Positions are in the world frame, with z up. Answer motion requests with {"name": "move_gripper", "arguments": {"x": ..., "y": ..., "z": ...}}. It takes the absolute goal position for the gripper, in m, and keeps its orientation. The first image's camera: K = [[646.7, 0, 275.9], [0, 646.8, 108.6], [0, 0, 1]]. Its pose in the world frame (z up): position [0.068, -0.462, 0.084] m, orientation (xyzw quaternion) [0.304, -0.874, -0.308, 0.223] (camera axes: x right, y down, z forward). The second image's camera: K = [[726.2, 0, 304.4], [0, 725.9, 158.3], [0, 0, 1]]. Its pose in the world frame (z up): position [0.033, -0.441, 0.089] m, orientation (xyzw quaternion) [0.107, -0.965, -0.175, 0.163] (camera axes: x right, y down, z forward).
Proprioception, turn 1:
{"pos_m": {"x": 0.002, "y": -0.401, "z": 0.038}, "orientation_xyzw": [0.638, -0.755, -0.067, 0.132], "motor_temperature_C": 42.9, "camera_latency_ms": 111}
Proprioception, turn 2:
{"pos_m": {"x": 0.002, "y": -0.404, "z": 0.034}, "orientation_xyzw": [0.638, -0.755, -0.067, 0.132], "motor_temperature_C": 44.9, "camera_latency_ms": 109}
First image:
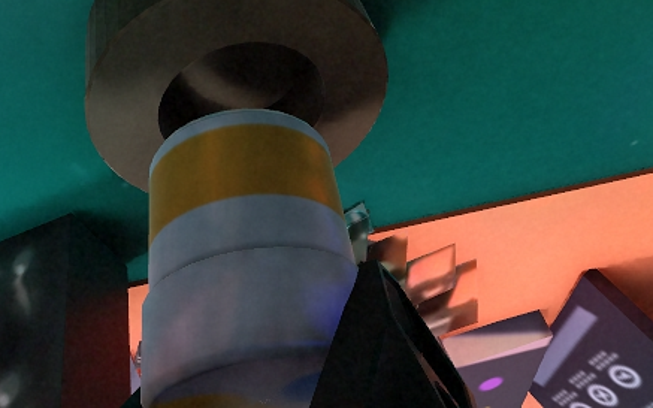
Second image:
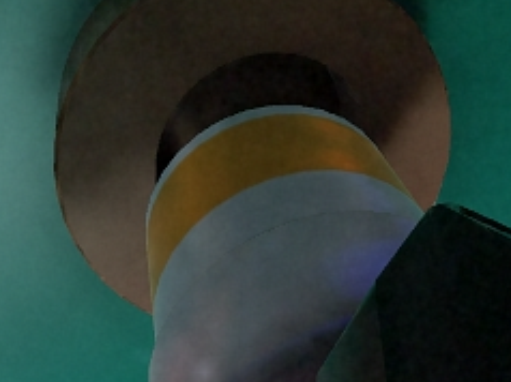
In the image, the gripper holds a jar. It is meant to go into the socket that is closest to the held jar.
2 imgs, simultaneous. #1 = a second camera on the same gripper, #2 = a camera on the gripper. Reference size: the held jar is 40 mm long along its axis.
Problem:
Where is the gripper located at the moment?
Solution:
{"x": 0.002, "y": -0.404, "z": 0.034}
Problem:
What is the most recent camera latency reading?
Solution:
109 ms
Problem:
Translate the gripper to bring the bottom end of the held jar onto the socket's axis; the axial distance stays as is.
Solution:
{"name": "move_gripper", "arguments": {"x": -0.001, "y": -0.405, "z": 0.034}}
